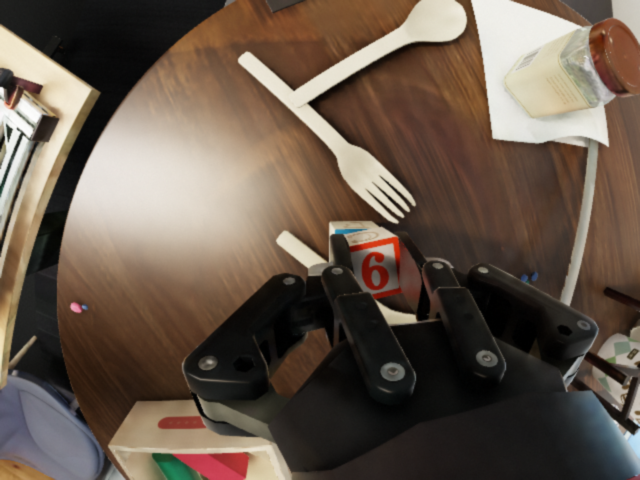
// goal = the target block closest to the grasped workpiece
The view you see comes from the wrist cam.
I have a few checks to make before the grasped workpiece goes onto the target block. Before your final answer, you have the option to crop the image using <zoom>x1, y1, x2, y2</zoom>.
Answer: <zoom>300, 200, 400, 300</zoom>
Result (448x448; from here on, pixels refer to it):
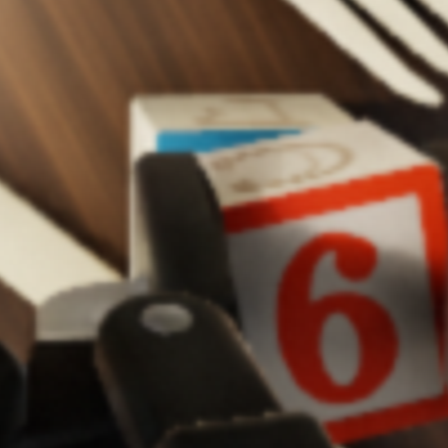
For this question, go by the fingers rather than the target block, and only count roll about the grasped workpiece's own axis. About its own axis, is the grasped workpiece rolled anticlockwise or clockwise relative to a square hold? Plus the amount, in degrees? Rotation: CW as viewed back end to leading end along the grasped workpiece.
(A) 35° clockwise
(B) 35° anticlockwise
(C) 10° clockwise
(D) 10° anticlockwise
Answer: D
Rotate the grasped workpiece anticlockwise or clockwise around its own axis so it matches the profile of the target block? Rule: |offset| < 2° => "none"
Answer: clockwise
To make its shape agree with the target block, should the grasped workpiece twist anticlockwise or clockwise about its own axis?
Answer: clockwise
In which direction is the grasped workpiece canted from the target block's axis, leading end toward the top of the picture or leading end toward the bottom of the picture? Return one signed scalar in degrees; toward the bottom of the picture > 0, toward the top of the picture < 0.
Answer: -1
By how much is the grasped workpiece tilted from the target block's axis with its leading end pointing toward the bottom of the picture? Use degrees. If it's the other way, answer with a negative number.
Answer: -1
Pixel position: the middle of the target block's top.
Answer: [262, 236]
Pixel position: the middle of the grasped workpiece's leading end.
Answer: [279, 251]
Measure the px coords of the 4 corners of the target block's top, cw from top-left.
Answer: [149, 131], [374, 127], [369, 335], [151, 344]
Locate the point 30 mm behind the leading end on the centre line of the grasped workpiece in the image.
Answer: [326, 320]
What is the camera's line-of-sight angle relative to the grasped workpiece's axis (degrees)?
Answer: 18°
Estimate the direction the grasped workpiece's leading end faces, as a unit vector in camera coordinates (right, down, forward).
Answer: [-0.05, -0.20, 0.98]
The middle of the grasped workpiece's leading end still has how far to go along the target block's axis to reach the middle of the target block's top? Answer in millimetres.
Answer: 5 mm
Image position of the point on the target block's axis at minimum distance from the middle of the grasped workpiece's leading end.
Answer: [268, 244]
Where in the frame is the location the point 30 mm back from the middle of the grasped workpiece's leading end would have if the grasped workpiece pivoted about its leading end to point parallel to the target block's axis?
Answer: [327, 315]
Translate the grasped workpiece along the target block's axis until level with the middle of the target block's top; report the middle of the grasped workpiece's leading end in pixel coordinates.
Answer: [273, 243]
